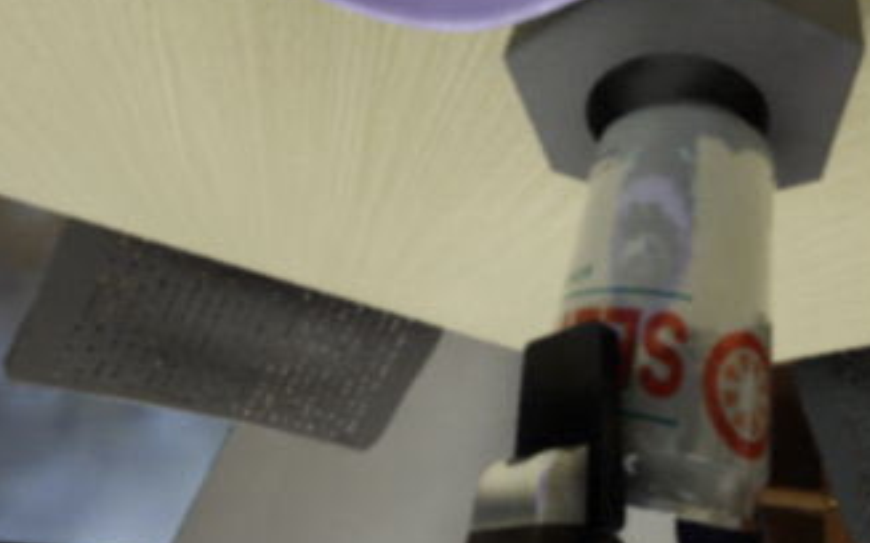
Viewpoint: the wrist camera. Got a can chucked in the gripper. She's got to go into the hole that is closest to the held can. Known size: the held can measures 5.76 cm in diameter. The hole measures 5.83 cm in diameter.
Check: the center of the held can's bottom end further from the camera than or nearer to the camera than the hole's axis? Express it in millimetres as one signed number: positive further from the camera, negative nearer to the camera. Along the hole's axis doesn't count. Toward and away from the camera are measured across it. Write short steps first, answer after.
Leading end at (685, 146), hole at (674, 124)
Gap along the axis ≈ 2.1 mm
Pushed straight in, it lands at (686, 141)
Its miss has a component of 15.9 px further from the camera
Scale that way ≈ 2.0 px/mm
Offset = 15.9 / 2.0 = 8.0 mm
=> 8.0
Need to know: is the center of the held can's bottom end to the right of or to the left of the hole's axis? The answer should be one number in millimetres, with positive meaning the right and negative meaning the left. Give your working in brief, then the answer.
Leading end at (685, 146), hole at (674, 124)
Gap along the axis ≈ 2.1 mm
Pushed straight in, it lands at (686, 141)
Its miss has a component of 13.6 px to the right
Scale that way ≈ 3.06 px/mm
Offset = 13.6 / 3.06 = 4.4 mm
=> 4.4
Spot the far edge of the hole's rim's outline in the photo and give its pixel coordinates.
(669, 176)
